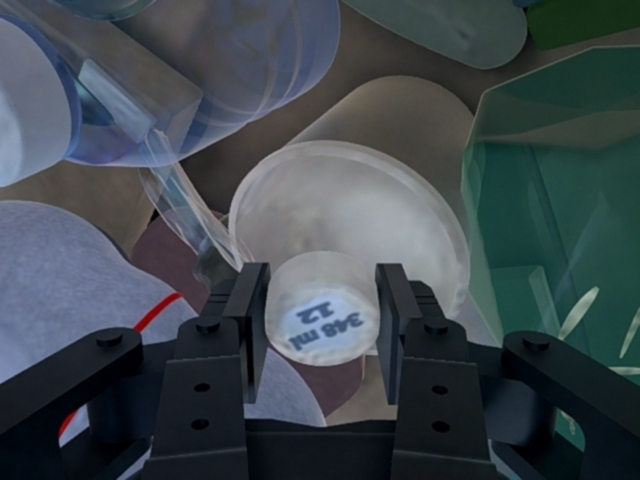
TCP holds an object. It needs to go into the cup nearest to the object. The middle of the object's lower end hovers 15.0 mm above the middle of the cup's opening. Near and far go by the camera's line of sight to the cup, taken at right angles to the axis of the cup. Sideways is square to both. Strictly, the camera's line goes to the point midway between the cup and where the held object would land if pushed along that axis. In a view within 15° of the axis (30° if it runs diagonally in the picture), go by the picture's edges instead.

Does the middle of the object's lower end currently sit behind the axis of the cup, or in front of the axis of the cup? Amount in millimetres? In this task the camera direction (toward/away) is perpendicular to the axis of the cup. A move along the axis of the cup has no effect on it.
0 mm

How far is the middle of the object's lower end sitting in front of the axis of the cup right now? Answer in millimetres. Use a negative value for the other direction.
0

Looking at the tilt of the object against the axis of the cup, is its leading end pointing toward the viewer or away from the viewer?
away

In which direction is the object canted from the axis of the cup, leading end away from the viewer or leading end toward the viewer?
away

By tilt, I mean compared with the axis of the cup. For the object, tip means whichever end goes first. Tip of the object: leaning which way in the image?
Left

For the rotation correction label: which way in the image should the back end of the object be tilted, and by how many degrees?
Left, 19.4°
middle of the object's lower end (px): [322, 294]
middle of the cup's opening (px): [339, 262]
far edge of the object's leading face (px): [303, 331]
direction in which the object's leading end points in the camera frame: [0.00, -0.57, 0.82]
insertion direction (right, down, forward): [0.36, -0.54, 0.76]
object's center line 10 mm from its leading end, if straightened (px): [308, 317]
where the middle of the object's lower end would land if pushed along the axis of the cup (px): [340, 263]
